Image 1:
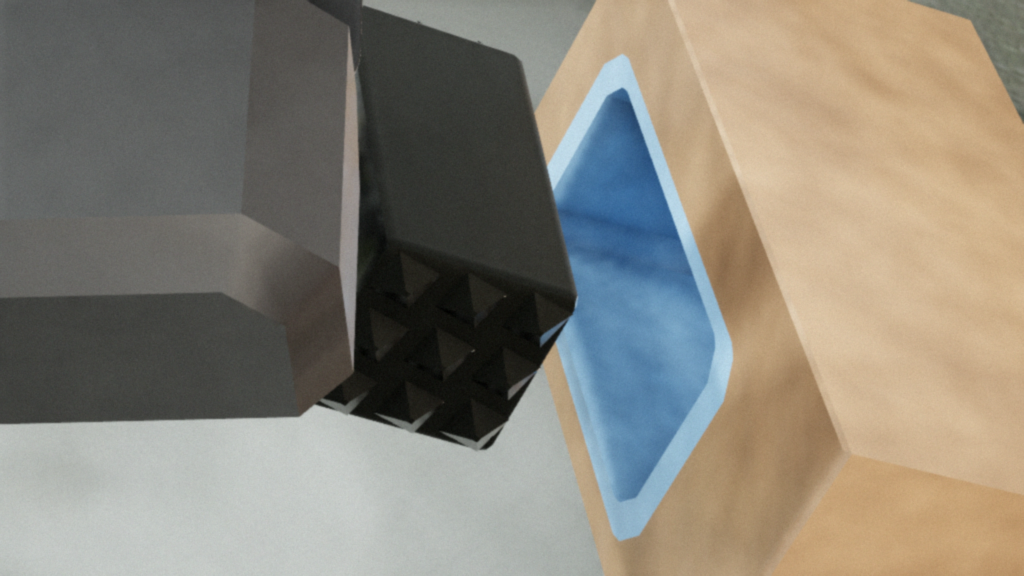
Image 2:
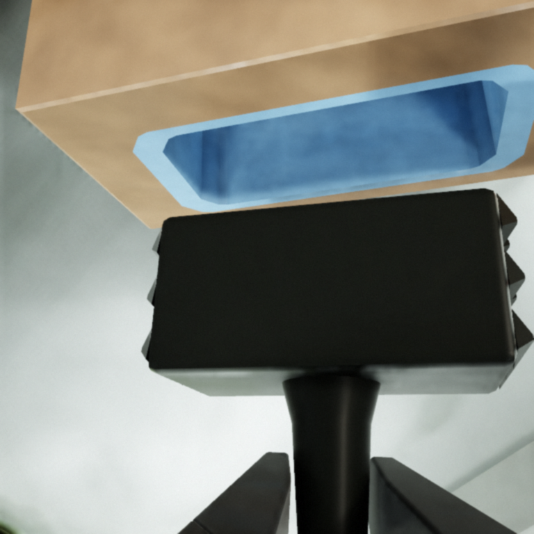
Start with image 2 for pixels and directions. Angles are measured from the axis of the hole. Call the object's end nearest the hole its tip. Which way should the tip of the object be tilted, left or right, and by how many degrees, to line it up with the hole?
Left, 3 degrees
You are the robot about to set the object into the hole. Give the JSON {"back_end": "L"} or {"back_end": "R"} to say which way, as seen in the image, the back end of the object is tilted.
{"back_end": "L"}
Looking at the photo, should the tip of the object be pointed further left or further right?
It should be pointed further left.
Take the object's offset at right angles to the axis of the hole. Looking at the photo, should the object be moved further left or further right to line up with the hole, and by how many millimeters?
Further right, 2 mm
